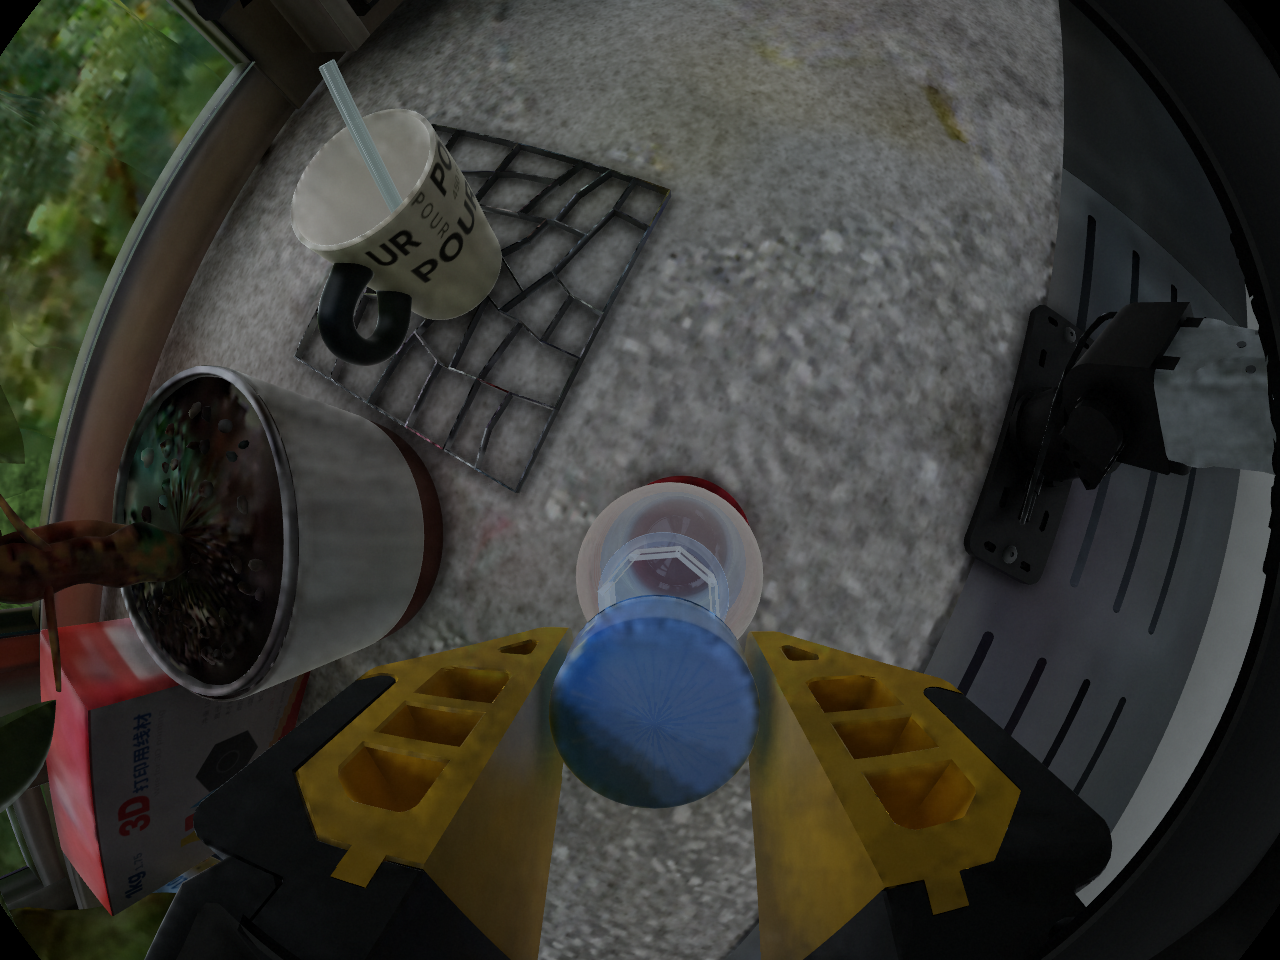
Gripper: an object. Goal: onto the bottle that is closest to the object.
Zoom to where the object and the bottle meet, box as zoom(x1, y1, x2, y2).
zoom(460, 470, 850, 860)
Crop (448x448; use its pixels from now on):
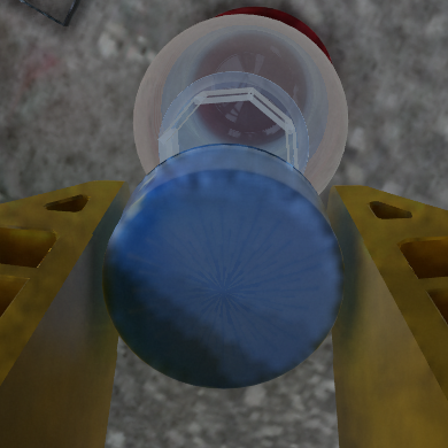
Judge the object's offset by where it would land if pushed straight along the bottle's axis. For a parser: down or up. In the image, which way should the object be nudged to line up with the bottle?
up
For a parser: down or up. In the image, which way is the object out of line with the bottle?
down
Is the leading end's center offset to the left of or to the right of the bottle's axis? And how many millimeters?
Right, 0.6 mm
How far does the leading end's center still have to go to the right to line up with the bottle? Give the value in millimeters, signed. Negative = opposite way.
-0.6
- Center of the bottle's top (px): (228, 163)
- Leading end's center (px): (224, 244)
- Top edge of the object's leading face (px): (225, 141)
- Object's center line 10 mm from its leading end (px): (223, 266)
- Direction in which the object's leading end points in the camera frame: [0.04, 0.06, 1.00]
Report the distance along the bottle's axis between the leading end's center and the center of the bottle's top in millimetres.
Hard to tell when looking along the axis: probably 16 to 28 mm. A look from the side would help.
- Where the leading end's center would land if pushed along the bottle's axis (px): (231, 213)
